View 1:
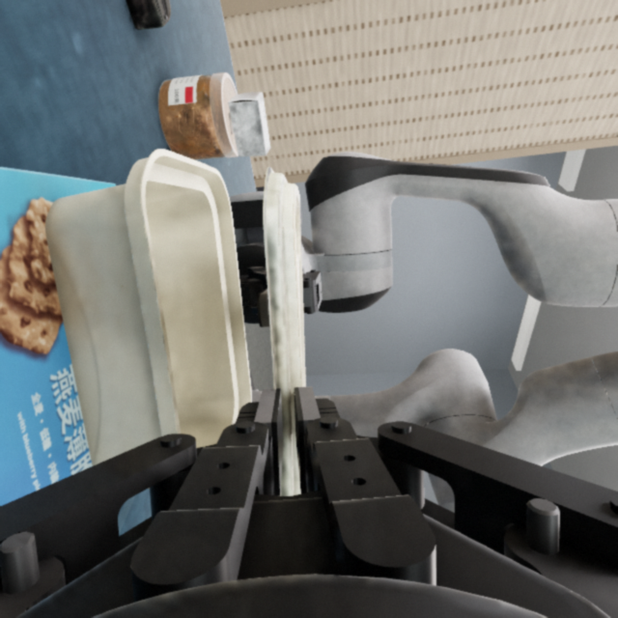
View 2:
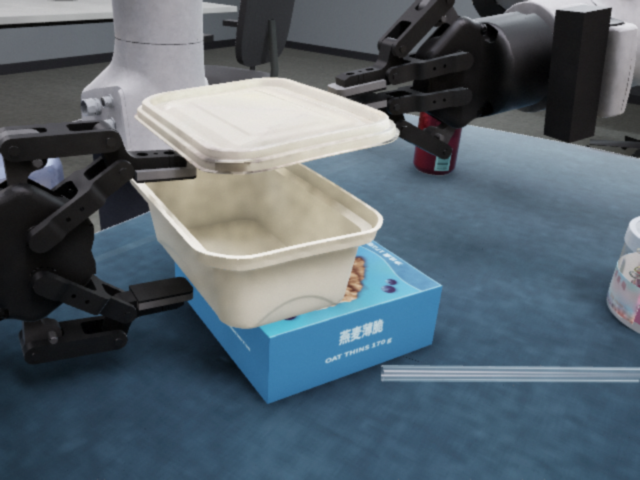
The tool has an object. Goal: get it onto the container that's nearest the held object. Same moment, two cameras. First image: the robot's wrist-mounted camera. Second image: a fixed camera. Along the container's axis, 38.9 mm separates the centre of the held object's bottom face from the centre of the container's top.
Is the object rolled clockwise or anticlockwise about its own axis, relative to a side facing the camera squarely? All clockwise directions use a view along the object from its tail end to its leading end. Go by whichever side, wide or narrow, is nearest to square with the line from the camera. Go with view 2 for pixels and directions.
anticlockwise
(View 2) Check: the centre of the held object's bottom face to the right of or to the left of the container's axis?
right
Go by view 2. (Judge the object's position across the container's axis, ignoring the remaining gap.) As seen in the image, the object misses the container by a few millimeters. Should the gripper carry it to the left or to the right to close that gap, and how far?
To the left, 7.0 mm
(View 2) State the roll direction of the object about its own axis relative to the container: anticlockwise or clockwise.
clockwise
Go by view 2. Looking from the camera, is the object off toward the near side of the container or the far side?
Far side
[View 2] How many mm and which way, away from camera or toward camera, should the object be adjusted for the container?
22.5 mm toward the camera.
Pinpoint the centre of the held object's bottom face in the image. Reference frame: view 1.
[281, 364]
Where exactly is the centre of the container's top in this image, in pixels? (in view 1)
[215, 328]
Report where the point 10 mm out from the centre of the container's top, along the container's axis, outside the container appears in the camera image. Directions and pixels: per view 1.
[232, 327]
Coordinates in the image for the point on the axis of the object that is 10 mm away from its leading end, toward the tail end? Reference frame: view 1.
[301, 364]
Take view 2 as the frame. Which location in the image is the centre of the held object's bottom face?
[257, 123]
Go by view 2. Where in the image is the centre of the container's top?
[245, 189]
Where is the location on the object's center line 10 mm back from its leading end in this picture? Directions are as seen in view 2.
[255, 108]
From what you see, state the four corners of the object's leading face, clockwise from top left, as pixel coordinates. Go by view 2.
[125, 112], [281, 86], [422, 137], [215, 185]
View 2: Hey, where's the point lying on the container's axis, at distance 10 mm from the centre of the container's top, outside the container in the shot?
[245, 175]
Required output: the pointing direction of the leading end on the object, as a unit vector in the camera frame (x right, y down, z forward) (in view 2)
[0.04, 0.89, 0.45]
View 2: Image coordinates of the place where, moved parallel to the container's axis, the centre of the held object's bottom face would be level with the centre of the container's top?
[256, 177]
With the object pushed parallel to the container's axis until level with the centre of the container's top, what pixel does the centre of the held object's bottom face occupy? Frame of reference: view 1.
[209, 367]
